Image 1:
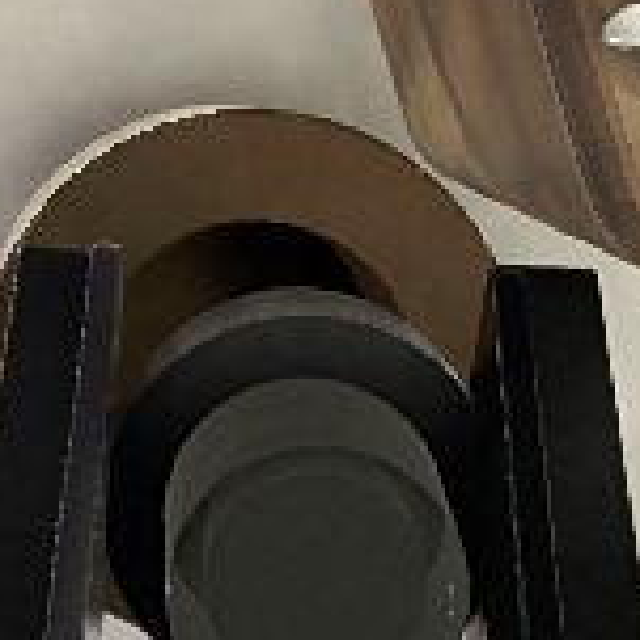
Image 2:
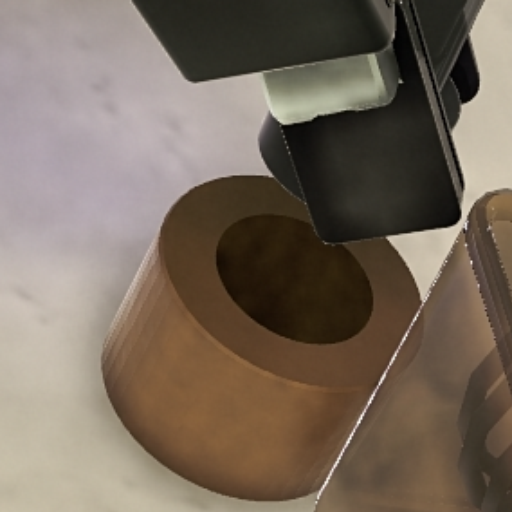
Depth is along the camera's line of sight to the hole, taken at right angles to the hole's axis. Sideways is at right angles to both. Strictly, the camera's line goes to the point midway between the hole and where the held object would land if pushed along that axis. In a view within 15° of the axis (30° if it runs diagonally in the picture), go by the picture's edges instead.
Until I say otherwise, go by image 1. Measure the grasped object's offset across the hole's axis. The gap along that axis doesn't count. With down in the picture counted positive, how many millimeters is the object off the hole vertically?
3 mm
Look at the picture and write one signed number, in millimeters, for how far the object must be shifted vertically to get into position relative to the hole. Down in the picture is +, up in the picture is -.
-3 mm
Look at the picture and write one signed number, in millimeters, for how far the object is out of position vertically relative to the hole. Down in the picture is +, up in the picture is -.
+3 mm
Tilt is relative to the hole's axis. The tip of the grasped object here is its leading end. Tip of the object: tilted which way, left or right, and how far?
5° to the right
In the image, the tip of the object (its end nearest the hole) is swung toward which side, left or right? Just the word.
right
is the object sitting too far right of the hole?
yes
